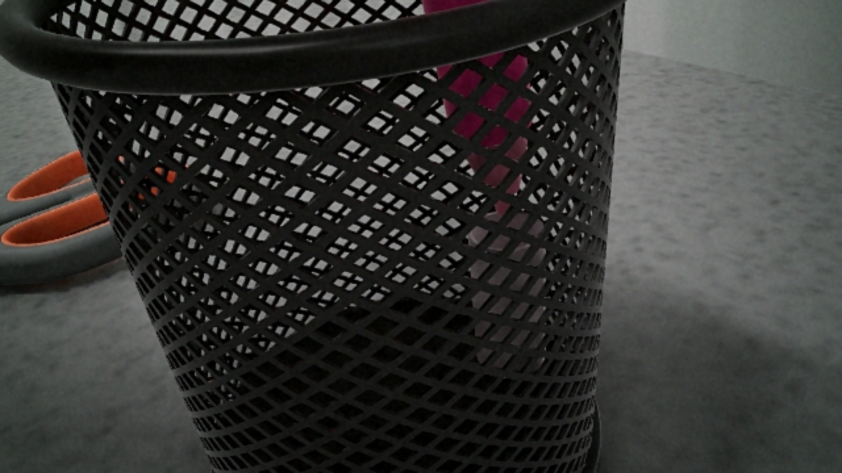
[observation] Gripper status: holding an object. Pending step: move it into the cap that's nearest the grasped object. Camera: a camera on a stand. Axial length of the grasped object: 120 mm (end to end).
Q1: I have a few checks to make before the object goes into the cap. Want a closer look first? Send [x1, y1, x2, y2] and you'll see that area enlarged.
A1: [440, 50, 650, 260]
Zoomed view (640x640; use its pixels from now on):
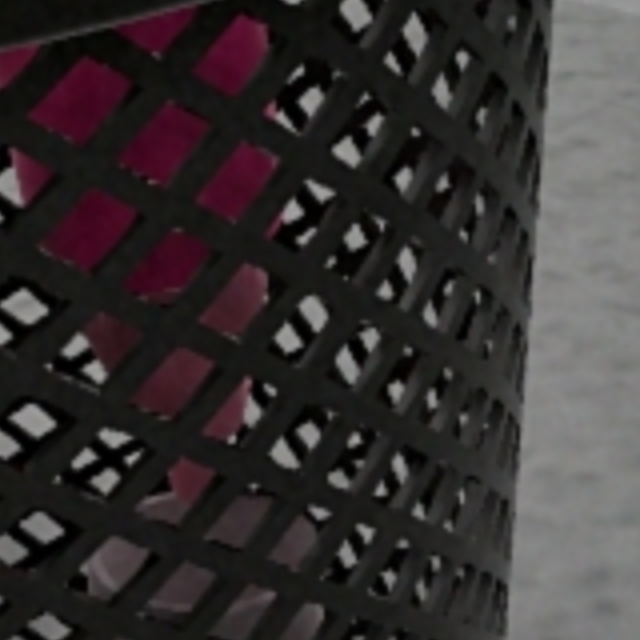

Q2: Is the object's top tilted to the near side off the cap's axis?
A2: Yes

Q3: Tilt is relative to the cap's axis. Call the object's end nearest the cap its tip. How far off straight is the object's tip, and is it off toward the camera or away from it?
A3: 11°, away from the camera

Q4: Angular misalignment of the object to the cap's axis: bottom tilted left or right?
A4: Right

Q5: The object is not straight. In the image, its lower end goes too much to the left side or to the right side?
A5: right
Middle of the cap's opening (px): [203, 547]
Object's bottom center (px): [203, 496]
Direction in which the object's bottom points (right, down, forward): [0.21, 0.72, 0.66]
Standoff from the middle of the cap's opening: 4.0 mm
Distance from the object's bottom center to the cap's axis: 0.2 mm
